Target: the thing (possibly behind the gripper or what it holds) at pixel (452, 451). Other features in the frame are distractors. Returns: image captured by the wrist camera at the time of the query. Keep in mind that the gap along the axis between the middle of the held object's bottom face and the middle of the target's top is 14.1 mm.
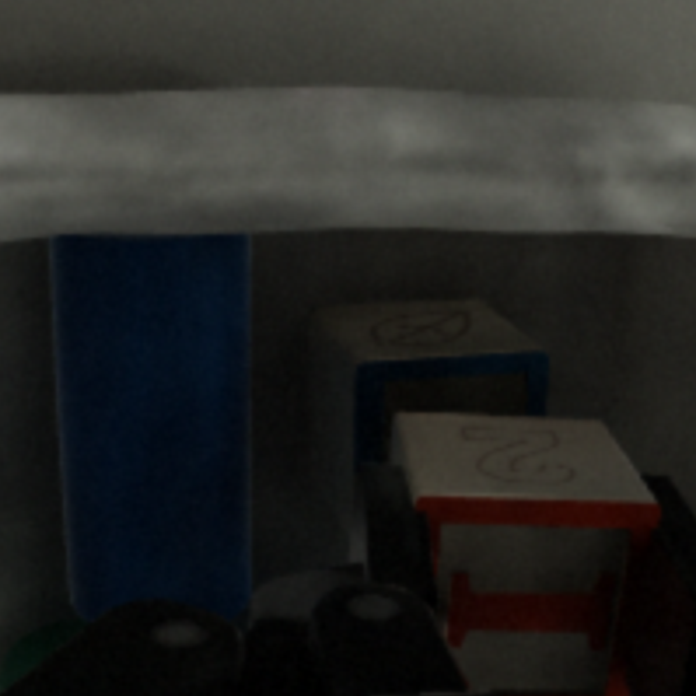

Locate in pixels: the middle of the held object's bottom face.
(489, 516)

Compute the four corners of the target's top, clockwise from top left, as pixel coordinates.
(354, 362), (551, 348), (539, 531), (353, 552)

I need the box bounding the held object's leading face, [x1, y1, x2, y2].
[378, 411, 604, 612]

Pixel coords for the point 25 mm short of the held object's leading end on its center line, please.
(518, 599)

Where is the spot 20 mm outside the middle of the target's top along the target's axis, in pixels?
(499, 506)

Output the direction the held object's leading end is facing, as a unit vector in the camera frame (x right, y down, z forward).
[-0.04, -0.35, 0.94]

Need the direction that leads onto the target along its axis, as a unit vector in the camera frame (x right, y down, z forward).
[-0.25, -0.35, 0.90]

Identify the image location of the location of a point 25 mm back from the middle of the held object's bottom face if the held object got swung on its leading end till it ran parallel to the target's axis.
(558, 598)

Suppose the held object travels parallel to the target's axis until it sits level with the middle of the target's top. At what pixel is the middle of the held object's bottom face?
(457, 477)

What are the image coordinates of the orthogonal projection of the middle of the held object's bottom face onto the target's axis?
(484, 488)

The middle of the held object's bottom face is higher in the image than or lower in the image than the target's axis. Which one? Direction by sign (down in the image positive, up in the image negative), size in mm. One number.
4.3

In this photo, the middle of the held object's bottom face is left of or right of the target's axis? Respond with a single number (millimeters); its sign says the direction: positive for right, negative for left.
0.9

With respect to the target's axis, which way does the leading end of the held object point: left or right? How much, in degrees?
Right, 11.8°

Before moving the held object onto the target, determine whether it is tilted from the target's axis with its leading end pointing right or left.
Right

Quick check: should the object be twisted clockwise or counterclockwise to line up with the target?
counterclockwise

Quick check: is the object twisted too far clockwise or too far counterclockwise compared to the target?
clockwise
